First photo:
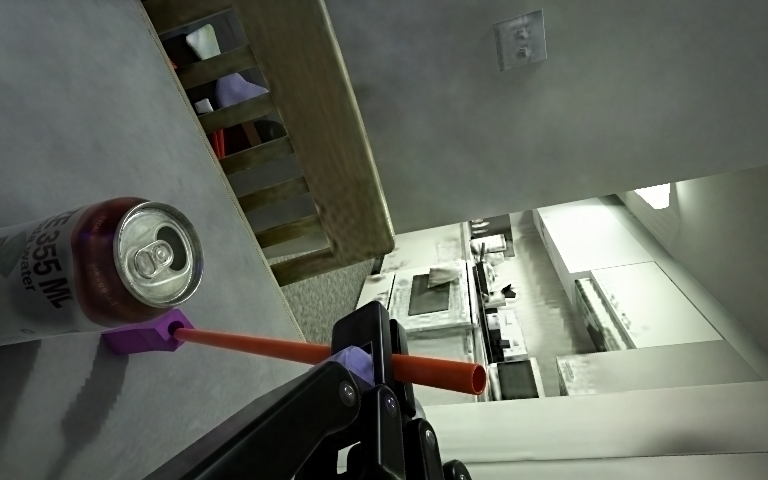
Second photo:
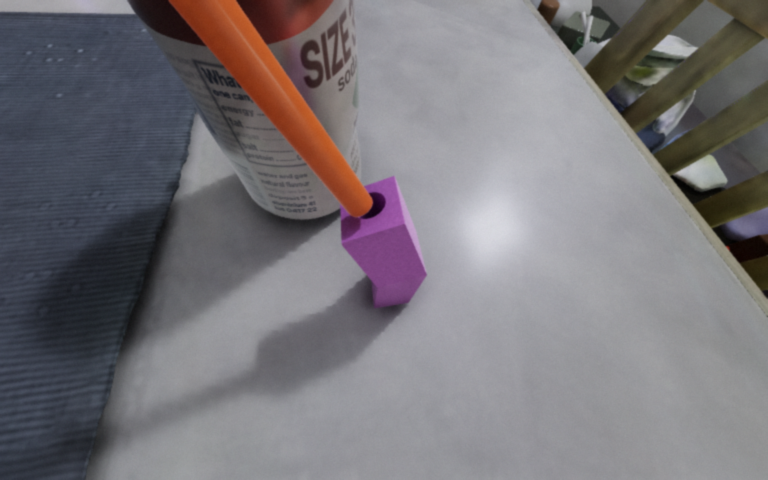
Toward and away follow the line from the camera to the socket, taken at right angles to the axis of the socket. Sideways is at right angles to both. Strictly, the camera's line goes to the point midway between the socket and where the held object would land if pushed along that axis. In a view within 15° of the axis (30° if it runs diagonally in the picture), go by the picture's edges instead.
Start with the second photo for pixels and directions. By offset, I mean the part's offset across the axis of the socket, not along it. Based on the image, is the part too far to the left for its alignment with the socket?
Yes

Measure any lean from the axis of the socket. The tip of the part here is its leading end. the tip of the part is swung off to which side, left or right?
right

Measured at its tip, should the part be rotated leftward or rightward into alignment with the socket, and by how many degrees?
Leftward, 5.1°

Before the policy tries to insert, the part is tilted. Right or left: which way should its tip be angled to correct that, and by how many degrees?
Left, 5.1 degrees

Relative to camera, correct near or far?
Far

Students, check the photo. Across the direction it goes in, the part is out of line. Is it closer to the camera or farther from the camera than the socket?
Closer

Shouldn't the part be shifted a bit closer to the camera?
No

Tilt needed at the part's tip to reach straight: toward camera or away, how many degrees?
Away, 2.8°

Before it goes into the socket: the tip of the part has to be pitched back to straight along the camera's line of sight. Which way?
Away from the lens

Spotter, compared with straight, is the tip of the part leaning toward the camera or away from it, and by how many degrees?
Toward the camera, 2.8°
